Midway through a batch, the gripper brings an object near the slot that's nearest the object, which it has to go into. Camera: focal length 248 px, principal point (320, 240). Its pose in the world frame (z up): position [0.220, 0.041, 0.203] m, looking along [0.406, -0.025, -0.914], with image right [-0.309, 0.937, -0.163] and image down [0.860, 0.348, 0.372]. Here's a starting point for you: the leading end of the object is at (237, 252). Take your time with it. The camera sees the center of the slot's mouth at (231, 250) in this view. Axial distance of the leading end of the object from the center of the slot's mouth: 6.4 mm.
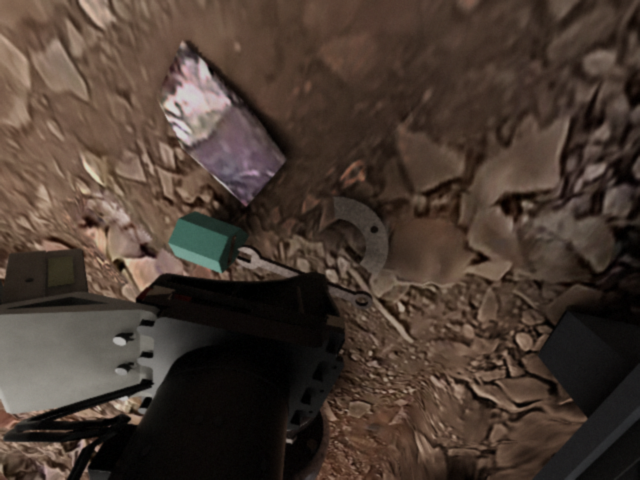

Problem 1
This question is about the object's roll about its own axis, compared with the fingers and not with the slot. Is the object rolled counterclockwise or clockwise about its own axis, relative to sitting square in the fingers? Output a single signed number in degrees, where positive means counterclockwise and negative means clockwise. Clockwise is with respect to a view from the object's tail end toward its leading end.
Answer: 10
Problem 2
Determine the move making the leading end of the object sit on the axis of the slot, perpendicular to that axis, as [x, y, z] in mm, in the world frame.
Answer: [1.1, 0.0, -1.2]
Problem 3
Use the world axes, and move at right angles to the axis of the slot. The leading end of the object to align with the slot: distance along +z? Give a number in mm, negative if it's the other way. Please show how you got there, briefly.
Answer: Move toward the bottom of the picture ≈ 0.2 mm, along [0.84, 0.00, 0.55]
Move to the far side ≈ 1.6 mm, along [0.55, 0.00, -0.84]
z: 0.2 × 0.55 + 1.6 × -0.84 = -1.2 mm
=> -1.2
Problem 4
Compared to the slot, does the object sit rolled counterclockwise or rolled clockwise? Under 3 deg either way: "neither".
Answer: counterclockwise
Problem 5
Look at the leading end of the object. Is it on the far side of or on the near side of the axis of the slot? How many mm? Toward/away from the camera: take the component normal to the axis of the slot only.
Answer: Hard to tell from this view: somewhere between 6.0 mm to the near side and 5.0 mm to the far side. I'd look again from closer, or from another side.
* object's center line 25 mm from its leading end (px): (264, 263)
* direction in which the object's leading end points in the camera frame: [-0.94, -0.35, 0.02]
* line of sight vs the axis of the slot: 71 deg
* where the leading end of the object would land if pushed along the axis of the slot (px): (231, 250)
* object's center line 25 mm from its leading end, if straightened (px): (264, 262)
